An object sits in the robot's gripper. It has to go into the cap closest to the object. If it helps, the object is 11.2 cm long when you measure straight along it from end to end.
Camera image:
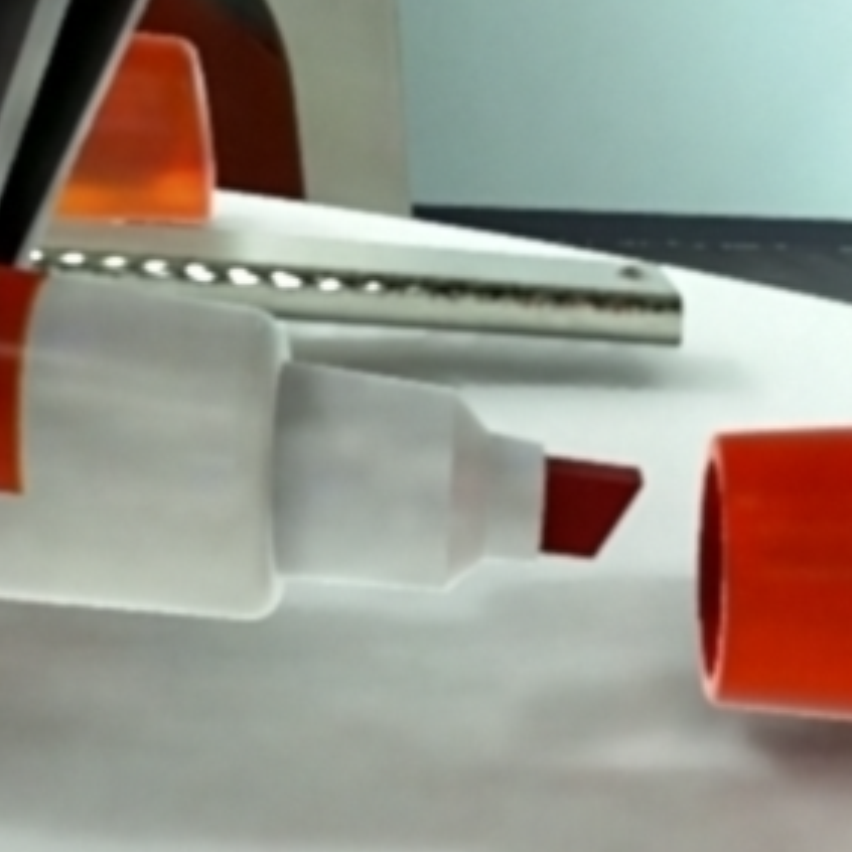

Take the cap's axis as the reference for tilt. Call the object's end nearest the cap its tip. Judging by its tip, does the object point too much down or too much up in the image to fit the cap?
down
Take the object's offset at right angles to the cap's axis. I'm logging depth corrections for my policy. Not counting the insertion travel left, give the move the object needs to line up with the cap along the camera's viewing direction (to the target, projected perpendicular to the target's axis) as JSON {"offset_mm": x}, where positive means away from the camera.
{"offset_mm": -6.2}
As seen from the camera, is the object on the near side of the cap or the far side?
far
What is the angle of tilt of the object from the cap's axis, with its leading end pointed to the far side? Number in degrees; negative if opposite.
3
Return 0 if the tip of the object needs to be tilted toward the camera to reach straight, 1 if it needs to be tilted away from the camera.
0
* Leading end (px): [639, 501]
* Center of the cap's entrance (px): [710, 571]
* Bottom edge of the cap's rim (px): [709, 680]
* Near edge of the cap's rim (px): [724, 574]
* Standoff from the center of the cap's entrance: 3.5 mm
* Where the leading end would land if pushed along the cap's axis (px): [698, 503]
